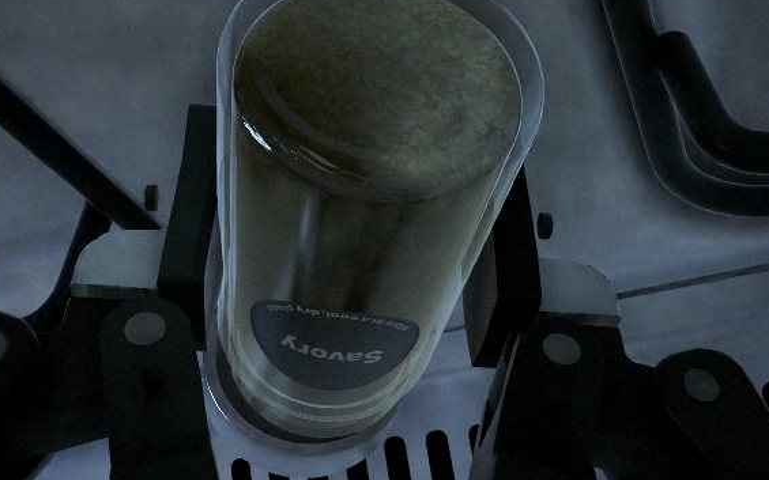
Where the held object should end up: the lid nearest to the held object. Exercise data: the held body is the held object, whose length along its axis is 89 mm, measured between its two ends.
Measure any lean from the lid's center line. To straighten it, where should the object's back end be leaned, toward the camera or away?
It should be leaned away from the camera.
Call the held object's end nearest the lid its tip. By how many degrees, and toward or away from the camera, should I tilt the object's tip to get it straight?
2 degrees, toward the camera.
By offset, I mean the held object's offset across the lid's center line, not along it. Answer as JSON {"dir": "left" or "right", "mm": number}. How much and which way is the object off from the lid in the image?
{"dir": "right", "mm": 2.3}
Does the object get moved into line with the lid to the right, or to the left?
left
